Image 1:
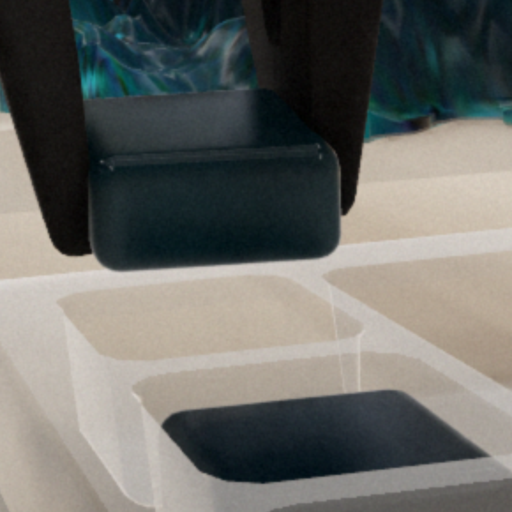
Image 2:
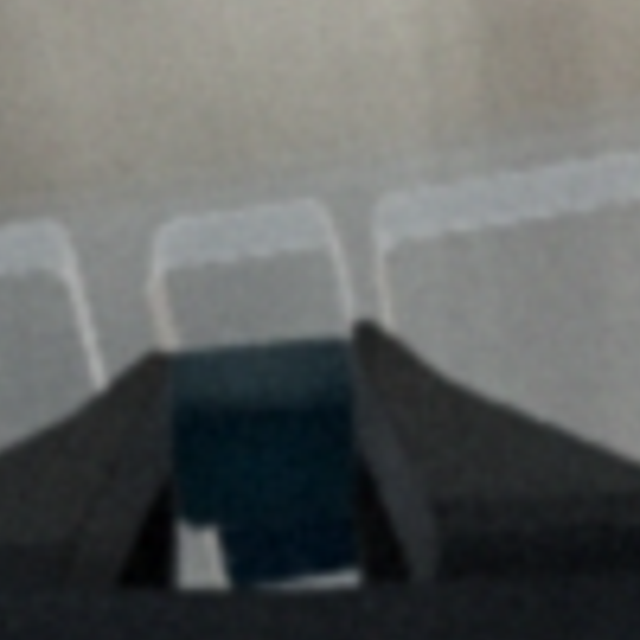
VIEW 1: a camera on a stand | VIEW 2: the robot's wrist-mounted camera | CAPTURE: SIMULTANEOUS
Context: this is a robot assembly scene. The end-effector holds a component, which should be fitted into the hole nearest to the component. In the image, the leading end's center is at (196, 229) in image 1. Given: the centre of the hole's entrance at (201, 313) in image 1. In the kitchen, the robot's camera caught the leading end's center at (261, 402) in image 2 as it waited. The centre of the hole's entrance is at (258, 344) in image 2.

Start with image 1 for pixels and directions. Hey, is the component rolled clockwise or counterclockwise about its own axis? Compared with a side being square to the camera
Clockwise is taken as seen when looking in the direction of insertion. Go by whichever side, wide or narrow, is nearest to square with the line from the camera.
counterclockwise

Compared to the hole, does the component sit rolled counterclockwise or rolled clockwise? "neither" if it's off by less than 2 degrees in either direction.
clockwise

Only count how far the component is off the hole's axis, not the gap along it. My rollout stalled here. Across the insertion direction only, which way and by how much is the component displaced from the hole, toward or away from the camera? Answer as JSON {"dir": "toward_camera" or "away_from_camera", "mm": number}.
{"dir": "toward_camera", "mm": 2.3}

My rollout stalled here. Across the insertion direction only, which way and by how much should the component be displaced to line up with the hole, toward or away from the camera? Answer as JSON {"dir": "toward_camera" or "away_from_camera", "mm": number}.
{"dir": "away_from_camera", "mm": 2.3}

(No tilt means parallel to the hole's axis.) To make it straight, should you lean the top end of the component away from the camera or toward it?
away

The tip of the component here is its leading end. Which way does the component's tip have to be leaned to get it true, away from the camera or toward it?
Toward
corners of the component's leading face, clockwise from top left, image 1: (67, 199), (281, 185), (347, 265), (98, 281)
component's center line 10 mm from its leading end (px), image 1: (192, 118)
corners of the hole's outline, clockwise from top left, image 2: (141, 274), (341, 240), (370, 409), (181, 441)
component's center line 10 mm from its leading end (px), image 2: (268, 467)
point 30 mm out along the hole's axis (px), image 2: (275, 511)
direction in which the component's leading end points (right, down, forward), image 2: [-0.12, -0.59, 0.80]
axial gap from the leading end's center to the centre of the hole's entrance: 7.9 mm
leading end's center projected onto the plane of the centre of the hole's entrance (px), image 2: (257, 361)
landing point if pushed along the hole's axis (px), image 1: (203, 320)
